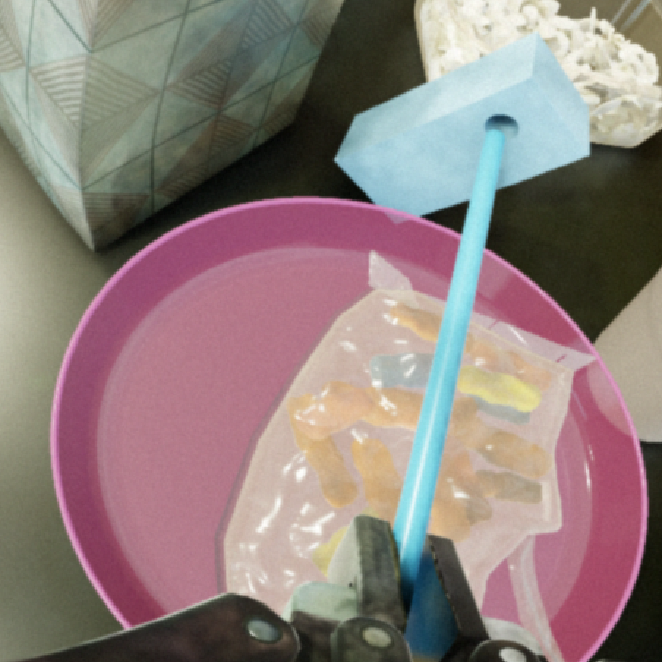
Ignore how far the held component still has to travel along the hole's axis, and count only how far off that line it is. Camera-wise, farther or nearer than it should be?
Farther
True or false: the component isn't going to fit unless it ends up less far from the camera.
True
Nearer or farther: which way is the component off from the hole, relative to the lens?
Farther
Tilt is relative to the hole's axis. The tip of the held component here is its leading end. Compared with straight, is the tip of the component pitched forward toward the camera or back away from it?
The tip is pitched forward toward the camera.
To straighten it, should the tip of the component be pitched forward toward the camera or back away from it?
The tip should be pitched back away from the camera.
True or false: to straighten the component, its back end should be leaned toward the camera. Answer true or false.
true
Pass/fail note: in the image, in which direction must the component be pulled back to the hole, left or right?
Right
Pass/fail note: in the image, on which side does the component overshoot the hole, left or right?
Left
